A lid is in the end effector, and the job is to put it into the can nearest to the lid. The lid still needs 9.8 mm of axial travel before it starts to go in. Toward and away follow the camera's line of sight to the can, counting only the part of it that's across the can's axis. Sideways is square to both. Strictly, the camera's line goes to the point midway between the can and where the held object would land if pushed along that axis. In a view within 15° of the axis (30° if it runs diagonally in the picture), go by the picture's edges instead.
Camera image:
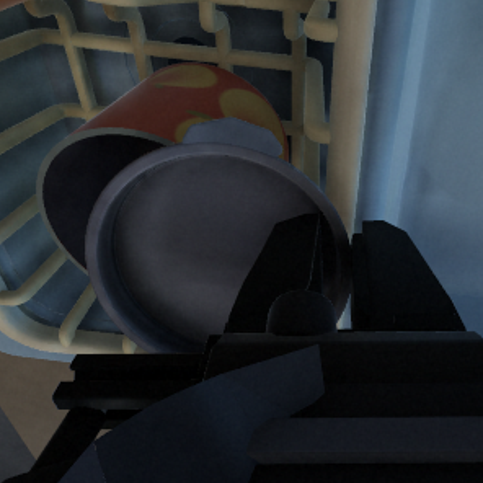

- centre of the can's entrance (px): (149, 232)
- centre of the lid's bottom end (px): (227, 258)
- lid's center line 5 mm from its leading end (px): (224, 267)
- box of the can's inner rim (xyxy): [43, 133, 251, 306]
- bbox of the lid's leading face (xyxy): [112, 147, 337, 347]
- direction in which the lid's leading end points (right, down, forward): [-0.03, -0.44, 0.90]
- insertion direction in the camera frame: [0.11, -0.63, 0.77]
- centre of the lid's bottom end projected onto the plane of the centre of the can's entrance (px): (237, 236)
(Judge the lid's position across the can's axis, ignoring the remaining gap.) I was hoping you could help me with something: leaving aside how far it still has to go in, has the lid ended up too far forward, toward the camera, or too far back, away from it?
forward
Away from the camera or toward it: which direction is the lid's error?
Toward the camera.
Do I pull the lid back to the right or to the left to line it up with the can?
left
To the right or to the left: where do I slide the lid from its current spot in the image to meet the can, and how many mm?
To the left, 21.4 mm
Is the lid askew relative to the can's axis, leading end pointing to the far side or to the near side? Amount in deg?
far side, 15 degrees
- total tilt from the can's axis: 15 degrees
